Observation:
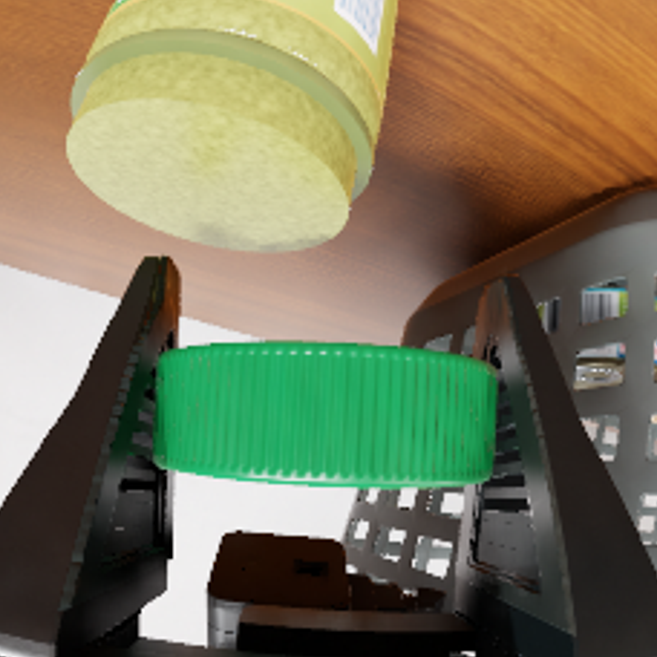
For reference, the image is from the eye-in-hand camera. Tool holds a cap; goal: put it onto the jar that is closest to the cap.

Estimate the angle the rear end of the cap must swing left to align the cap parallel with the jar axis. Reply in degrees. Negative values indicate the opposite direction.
8.6
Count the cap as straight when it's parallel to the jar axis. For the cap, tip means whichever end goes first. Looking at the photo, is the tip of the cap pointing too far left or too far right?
It's pointing too far left.
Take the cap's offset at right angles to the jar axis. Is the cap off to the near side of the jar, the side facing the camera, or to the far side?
far
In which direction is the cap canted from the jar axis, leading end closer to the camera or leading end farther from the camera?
closer
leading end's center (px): (327, 371)
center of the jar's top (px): (202, 191)
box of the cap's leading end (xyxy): [158, 340, 496, 388]
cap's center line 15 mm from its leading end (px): (323, 447)
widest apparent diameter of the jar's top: 292 px
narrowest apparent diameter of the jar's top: 137 px
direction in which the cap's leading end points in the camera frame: [0.06, -0.97, 0.22]
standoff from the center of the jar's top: 29.0 mm
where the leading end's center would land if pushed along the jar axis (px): (350, 239)
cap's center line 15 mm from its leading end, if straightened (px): (312, 446)
